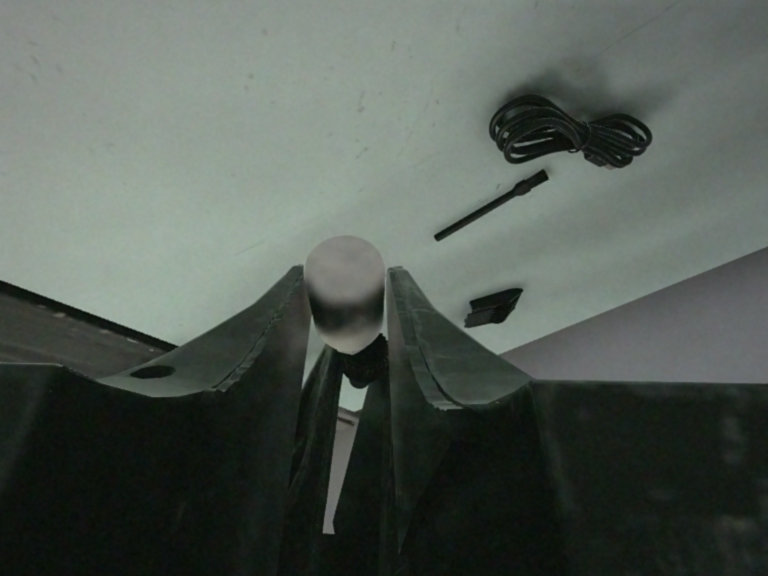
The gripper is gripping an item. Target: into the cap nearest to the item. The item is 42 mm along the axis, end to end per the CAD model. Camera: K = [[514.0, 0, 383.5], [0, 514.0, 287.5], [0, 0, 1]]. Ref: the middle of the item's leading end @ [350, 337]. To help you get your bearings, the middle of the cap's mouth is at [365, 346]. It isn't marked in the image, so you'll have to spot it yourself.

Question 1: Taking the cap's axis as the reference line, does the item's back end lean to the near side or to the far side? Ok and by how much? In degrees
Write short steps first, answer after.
Leading end at [350, 337]
30 mm back along its center line: [346, 288]
If it were straight, that would be at [358, 278]
The difference has a component of 11.1 px to the near side
At about 3.06 px/mm, that's 11.1 / 3.06 = 3.6 mm
Its back end leans asin(3.6 / 30) = 7° that way, so its leading end points to the far side
Answer: 7° to the near side

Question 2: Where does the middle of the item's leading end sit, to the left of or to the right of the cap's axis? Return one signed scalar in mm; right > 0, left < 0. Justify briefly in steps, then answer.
Leading end at [350, 337], cap at [365, 346]
Gap along the axis ≈ 3.7 mm
Pushed straight in, it lands at [349, 343]
Its miss has a component of 16.4 px left
Scale that way ≈ 3.16 px/mm
Offset = 16.4 / 3.16 = 5.2 mm
Answer: -5.2
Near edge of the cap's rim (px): [362, 365]
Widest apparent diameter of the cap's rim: 42 px
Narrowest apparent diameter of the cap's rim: 36 px
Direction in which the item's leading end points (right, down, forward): [-0.02, 0.50, 0.87]
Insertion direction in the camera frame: [-0.12, 0.59, 0.80]
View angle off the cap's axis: 30°
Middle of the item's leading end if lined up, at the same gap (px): [366, 340]
